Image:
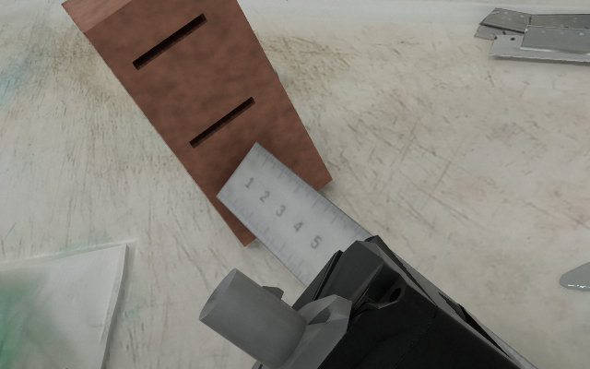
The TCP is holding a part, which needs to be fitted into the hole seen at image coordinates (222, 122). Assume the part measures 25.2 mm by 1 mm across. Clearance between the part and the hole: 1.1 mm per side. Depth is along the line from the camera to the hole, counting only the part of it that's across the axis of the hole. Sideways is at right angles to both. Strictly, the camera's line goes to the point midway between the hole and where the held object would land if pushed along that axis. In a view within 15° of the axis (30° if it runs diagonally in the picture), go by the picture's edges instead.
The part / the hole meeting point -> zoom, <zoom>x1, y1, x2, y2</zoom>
<zoom>180, 70, 400, 290</zoom>
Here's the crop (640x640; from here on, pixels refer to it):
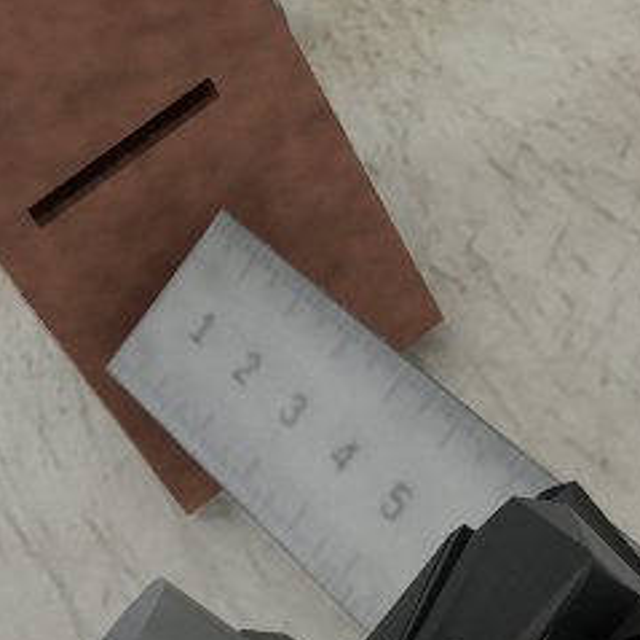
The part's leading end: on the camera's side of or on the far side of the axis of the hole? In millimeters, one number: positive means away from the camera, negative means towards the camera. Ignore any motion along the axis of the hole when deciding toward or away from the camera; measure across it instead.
16.7
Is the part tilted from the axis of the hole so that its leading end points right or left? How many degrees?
3 degrees left
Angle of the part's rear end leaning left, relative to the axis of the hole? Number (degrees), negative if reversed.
-3
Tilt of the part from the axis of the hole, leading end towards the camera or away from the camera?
Towards
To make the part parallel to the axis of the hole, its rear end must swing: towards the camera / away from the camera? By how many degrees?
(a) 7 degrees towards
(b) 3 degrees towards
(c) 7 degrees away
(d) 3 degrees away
a
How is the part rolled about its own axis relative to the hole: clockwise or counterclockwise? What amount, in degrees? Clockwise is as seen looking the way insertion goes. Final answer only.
19 degrees counterclockwise
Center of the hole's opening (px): [125, 152]
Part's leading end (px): [165, 290]
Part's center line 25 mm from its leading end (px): [273, 387]
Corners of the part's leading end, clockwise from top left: [221, 209], [226, 212], [109, 370], [104, 367]
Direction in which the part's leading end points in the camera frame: [-0.57, -0.47, 0.67]
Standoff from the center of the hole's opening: 3.2 mm
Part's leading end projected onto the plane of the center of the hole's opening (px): [155, 279]
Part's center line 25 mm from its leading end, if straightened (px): [251, 383]
